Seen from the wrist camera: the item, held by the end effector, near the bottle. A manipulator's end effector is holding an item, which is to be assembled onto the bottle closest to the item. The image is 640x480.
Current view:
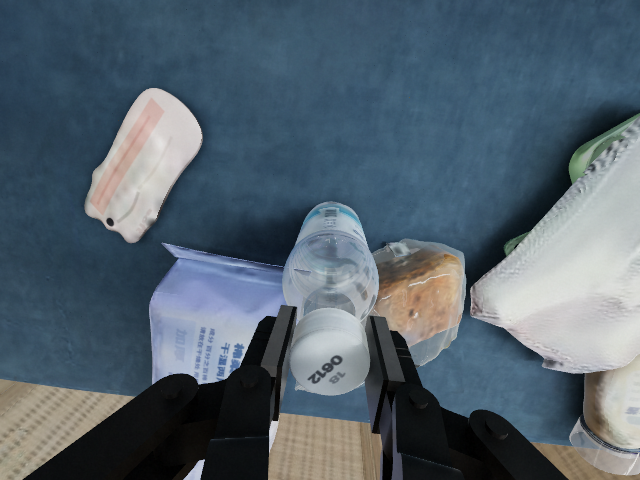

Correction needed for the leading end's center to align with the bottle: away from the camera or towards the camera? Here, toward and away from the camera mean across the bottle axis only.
Away
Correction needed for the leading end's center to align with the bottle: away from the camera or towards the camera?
Away
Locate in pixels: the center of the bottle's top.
(328, 329)
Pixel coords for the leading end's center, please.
(329, 337)
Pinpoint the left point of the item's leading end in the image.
(293, 336)
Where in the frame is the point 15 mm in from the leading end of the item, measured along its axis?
(329, 363)
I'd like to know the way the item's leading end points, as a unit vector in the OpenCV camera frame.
[0.04, -0.32, 0.95]
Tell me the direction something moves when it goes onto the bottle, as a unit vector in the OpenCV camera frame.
[0.05, -0.33, 0.94]
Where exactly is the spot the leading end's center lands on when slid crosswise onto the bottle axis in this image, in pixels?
(328, 342)
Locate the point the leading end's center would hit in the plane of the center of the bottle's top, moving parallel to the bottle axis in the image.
(329, 324)
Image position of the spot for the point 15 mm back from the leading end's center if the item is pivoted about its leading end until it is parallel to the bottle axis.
(328, 363)
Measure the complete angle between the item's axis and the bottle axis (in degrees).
1 deg
